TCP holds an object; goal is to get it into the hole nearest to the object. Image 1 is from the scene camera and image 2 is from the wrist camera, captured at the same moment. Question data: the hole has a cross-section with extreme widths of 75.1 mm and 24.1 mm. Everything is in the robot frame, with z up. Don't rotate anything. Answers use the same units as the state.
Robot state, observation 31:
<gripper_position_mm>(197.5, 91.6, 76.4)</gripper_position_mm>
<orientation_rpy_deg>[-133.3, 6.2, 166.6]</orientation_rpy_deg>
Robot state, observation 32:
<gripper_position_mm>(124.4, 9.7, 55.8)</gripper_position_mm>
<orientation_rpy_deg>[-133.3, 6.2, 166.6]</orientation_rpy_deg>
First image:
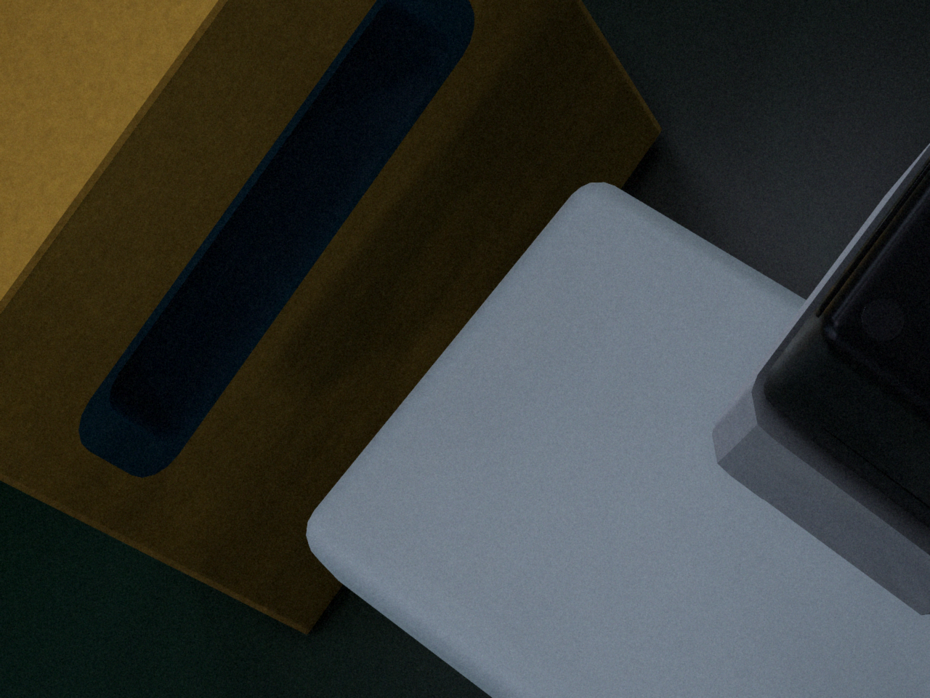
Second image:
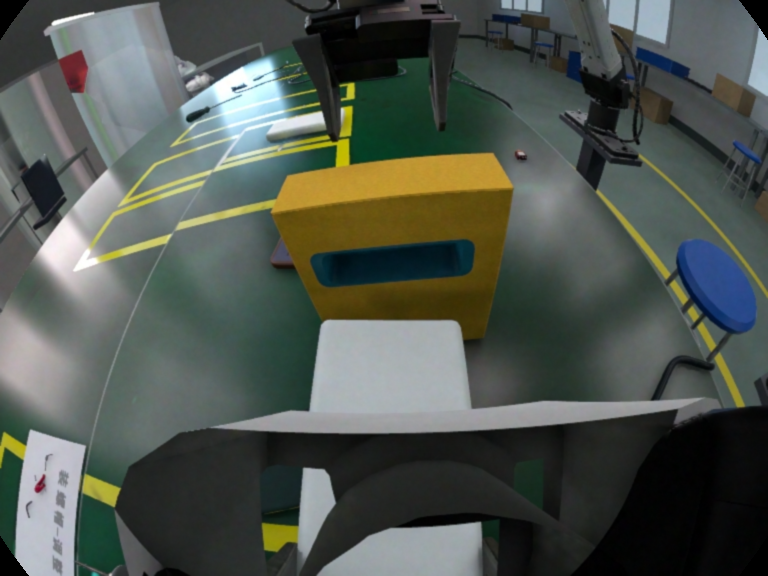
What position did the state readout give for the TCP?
(124.4, 9.7, 55.8)
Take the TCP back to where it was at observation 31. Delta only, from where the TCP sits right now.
(73.1, 81.9, 20.6)
